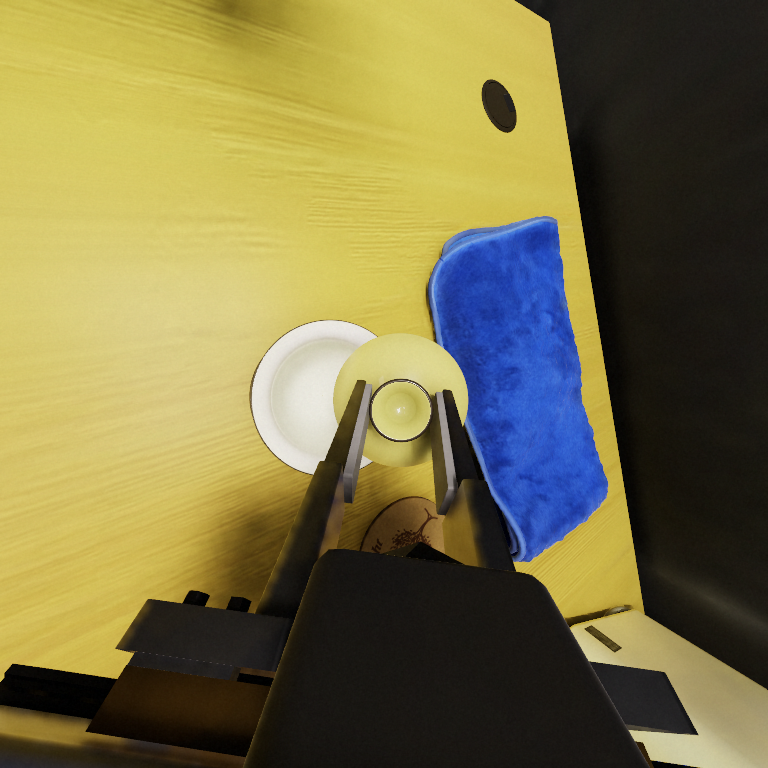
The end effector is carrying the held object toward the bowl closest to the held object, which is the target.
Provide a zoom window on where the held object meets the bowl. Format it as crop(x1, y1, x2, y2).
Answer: crop(210, 190, 550, 530)
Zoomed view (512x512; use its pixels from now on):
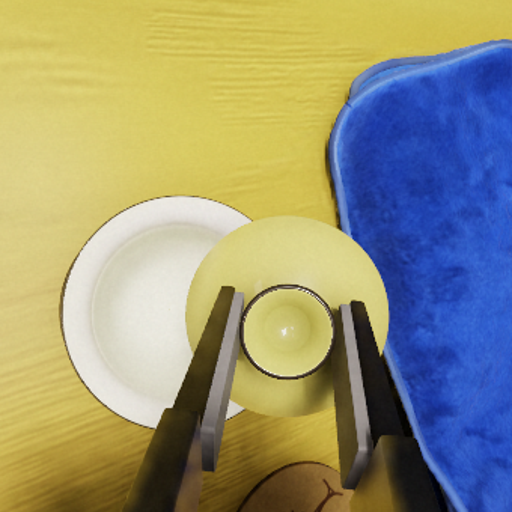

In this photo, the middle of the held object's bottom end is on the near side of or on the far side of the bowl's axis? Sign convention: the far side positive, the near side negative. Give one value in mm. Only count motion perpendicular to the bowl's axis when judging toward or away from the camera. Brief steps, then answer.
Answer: Leading end at (285, 317), bowl at (194, 312)
Gap along the axis ≈ 18.8 mm
Pushed straight in, it lands at (264, 316)
Its miss has a component of 69.6 px to the far side
Scale that way ≈ 2.33 px/mm
Offset = 69.6 / 2.33 = 29.9 mm
=> 29.9

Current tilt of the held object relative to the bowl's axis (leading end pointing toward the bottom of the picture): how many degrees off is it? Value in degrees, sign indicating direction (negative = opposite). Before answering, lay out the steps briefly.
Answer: Leading end at (285, 317)
30 mm back along its center line: (287, 331)
If it were straight, that would be at (333, 320)
The difference has a component of 13.7 px toward the bottom of the picture
At about 3.37 px/mm, that's 13.7 / 3.37 = 4.1 mm
Its tail end leans asin(4.1 / 30) = 8° that way, so its leading end points toward the top of the picture
=> -8

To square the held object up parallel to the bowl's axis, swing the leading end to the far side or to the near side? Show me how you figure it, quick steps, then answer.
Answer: Leading end at (285, 317)
30 mm back along its center line: (287, 331)
If it were straight, that would be at (333, 320)
The difference has a component of 38.7 px to the near side
At about 2.86 px/mm, that's 38.7 / 2.86 = 13.5 mm
Its tail end leans asin(13.5 / 30) = 27° that way, so its leading end points to the far side
=> near side
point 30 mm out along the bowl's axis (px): (219, 314)
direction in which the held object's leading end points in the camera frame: [0.05, -0.07, 1.00]
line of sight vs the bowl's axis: 15°
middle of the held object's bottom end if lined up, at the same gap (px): (208, 313)
